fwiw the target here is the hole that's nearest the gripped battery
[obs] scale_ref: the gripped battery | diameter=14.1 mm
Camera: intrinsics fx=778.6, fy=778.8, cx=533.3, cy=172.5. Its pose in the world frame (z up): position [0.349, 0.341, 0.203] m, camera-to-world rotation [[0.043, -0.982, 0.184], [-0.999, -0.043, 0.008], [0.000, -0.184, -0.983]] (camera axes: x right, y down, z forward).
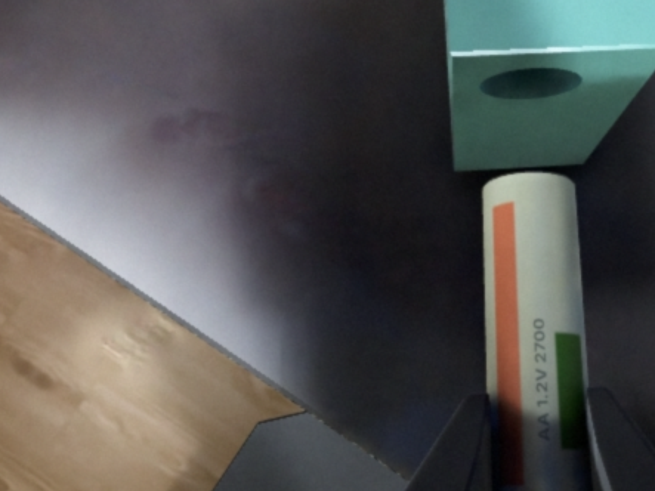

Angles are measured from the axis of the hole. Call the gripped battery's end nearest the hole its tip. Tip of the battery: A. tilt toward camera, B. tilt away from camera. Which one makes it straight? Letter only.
A

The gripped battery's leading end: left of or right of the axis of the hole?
Left

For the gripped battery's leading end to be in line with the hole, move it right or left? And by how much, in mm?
2 mm right

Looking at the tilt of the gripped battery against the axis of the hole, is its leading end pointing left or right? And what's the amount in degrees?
2 degrees right

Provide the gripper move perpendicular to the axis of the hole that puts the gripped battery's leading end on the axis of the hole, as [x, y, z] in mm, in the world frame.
[0.2, -1.7, -9.8]

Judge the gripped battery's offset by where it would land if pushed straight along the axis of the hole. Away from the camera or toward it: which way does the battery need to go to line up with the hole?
away

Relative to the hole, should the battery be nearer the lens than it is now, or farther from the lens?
Farther

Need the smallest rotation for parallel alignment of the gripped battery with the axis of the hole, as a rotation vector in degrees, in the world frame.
[1, -11, 2]

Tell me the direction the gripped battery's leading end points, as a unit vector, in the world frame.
[0.98, 0.09, -0.19]

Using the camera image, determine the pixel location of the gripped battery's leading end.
(528, 184)

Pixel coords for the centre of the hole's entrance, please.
(530, 84)

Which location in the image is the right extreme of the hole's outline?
(582, 80)

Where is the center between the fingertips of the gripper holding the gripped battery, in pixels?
(539, 425)

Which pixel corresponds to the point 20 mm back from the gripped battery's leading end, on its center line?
(534, 313)

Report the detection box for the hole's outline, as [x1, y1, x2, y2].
[479, 67, 582, 99]

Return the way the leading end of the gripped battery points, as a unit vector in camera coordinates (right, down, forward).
[-0.04, -0.93, 0.37]

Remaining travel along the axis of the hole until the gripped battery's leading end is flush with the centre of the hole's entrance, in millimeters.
19 mm

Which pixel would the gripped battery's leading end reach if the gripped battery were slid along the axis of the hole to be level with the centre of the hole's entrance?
(519, 67)
